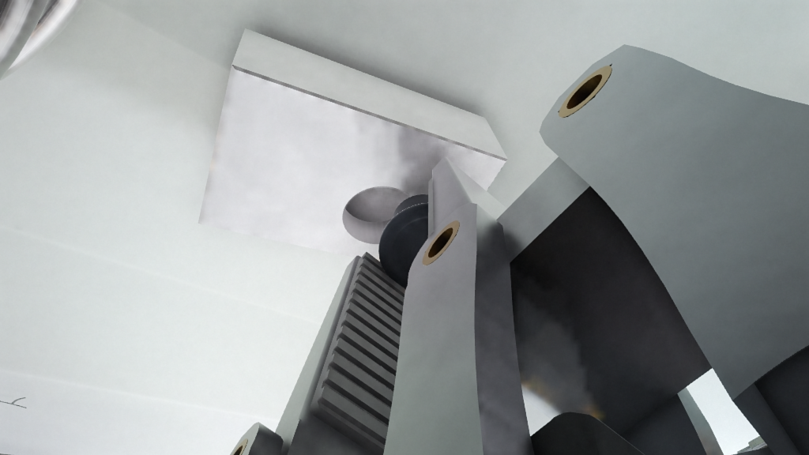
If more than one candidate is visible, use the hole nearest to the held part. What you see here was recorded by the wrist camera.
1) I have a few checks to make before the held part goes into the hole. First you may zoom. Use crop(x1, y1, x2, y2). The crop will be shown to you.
crop(260, 100, 520, 360)
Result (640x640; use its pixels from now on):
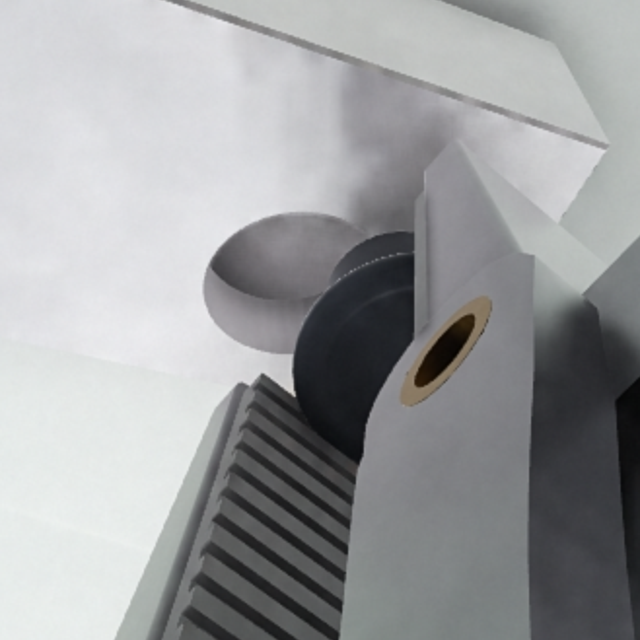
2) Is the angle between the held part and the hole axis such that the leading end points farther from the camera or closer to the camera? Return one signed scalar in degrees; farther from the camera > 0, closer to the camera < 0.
14
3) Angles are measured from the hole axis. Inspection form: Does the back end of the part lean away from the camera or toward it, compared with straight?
The back end leans 14° toward the camera.
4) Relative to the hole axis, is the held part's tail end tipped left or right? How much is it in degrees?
left, 1°
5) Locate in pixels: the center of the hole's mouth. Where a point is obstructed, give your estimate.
(296, 286)
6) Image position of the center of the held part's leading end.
(397, 296)
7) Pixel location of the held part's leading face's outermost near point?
(386, 230)
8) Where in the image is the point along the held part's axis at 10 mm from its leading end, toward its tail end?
(408, 339)
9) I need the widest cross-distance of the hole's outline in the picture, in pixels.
185 px
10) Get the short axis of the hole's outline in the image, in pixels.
141 px
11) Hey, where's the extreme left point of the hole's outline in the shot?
(205, 304)
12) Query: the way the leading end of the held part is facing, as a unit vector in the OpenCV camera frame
[-0.08, -0.46, 0.88]
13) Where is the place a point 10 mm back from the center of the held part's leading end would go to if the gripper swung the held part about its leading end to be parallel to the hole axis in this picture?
(412, 357)
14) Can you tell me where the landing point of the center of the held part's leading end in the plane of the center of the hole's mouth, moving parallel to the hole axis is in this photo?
(390, 266)
